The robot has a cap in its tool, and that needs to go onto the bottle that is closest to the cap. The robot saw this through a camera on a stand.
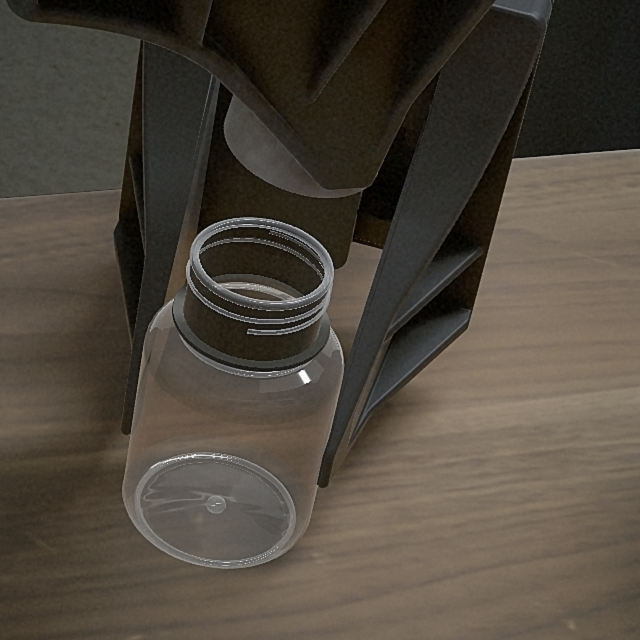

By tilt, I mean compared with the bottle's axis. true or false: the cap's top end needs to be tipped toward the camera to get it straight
false

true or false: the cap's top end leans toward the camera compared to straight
true

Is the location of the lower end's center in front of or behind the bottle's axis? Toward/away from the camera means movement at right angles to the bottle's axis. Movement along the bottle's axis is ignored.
Behind

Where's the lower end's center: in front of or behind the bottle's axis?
Behind

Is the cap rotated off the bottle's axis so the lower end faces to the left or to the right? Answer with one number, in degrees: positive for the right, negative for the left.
-6

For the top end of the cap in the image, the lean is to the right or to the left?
right

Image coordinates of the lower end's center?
(302, 145)

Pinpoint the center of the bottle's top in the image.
(262, 259)

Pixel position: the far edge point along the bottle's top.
(271, 217)

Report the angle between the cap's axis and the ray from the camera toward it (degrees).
55°

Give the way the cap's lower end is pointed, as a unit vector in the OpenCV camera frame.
[-0.28, 0.73, 0.63]

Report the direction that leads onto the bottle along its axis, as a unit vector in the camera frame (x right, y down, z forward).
[-0.17, 0.78, 0.60]

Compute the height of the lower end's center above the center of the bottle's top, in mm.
16 mm

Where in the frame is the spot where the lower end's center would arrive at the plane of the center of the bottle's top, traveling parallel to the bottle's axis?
(290, 200)
